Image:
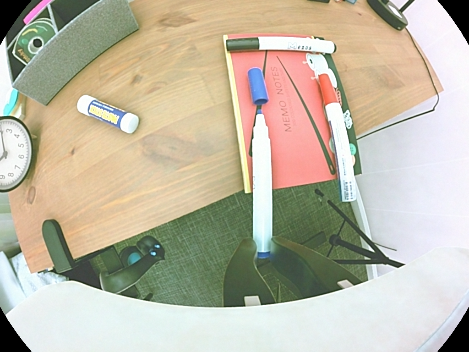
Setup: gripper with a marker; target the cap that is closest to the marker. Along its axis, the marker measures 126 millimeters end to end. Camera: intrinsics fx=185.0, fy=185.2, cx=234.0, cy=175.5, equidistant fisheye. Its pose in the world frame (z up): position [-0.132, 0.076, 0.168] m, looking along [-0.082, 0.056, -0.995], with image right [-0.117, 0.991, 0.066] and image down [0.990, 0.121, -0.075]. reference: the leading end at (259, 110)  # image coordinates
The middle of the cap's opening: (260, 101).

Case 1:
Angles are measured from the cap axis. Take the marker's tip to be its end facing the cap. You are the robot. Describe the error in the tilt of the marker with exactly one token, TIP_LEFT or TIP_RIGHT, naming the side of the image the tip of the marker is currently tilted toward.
TIP_RIGHT

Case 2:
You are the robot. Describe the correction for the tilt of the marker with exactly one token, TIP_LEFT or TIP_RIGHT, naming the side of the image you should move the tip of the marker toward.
TIP_LEFT

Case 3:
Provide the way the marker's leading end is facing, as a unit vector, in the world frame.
[-0.99, -0.11, -0.08]

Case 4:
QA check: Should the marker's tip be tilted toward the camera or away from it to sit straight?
The tip should be tilted 7.2° toward the camera.

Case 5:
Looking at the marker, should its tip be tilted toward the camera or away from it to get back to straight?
toward

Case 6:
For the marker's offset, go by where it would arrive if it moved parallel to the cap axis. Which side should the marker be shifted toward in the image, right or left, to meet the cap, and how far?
Right, 2.4 mm

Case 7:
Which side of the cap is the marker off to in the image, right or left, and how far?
Left, 2.4 mm

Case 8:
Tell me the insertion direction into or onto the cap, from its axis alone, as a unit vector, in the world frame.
[-0.97, -0.24, 0.01]
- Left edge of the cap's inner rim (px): (254, 102)
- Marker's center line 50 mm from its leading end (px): (261, 164)
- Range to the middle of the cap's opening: 17.2 cm
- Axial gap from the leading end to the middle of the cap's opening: 7.4 mm
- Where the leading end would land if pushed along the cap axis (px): (258, 102)
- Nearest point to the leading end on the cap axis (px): (262, 109)
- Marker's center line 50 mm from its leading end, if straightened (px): (268, 164)
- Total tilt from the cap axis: 9.5°
